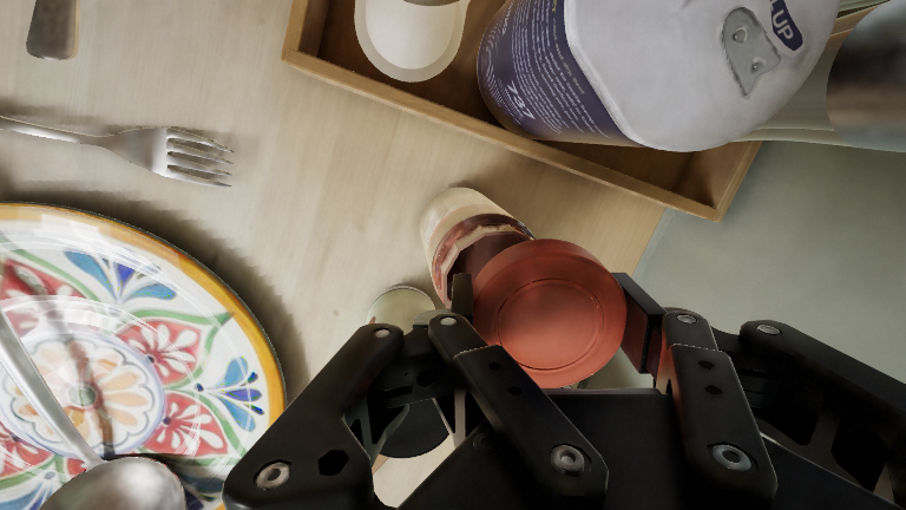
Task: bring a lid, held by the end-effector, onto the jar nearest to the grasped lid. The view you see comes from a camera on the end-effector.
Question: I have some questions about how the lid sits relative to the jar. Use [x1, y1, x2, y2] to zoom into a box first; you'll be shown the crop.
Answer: [350, 200, 650, 500]
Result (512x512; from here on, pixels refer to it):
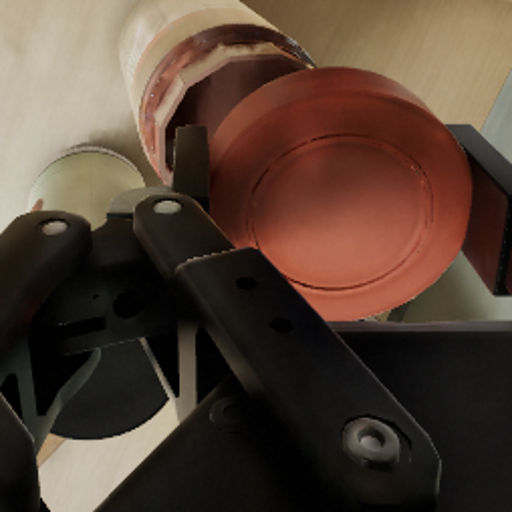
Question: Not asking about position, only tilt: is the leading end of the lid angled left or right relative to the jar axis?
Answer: Right
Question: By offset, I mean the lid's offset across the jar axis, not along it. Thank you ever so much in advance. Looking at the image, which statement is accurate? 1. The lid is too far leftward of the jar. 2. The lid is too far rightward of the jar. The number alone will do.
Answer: 2
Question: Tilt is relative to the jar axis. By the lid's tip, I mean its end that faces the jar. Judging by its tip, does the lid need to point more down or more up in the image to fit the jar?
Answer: down
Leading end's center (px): (324, 181)
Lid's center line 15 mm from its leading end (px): (338, 218)
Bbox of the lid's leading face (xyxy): [201, 66, 449, 282]
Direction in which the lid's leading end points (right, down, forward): [0.00, -0.38, 0.92]
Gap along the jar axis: 22.6 mm
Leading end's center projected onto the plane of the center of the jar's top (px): (294, 144)
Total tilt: 9 degrees
